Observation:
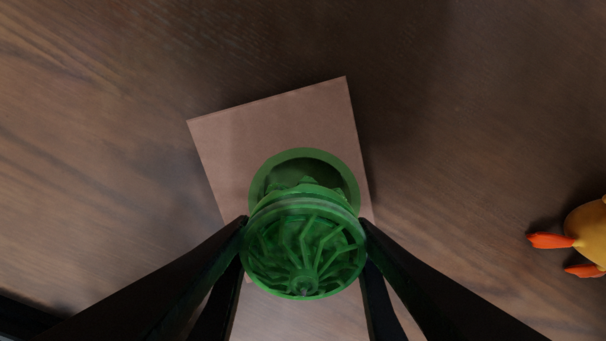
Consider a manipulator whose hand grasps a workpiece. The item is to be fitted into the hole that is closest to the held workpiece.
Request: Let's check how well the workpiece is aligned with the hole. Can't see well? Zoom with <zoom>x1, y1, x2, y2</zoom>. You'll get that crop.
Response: <zoom>200, 130, 410, 340</zoom>
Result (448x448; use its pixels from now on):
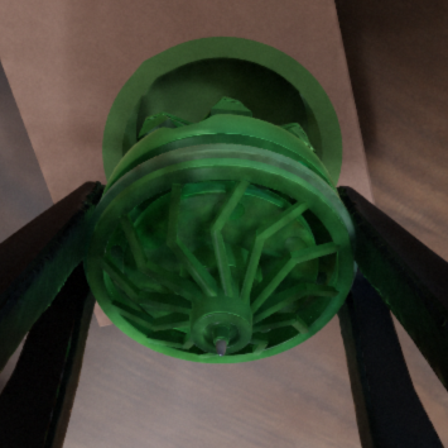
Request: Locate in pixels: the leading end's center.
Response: (219, 192)
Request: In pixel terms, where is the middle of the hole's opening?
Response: (221, 156)
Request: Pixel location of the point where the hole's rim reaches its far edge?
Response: (220, 247)
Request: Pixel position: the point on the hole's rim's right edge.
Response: (322, 157)
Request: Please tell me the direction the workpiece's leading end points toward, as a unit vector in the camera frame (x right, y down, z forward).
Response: [0.00, -0.41, 0.91]
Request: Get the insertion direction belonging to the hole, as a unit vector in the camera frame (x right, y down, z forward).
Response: [0.01, -0.21, 0.98]
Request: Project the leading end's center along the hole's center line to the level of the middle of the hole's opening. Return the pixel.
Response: (220, 170)
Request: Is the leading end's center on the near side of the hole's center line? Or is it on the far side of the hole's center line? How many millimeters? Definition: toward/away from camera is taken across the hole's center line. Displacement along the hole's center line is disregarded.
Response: 4 mm to the far side
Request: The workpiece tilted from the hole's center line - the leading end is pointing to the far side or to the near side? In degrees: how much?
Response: 12° to the near side
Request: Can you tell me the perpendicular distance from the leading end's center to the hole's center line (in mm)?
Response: 4
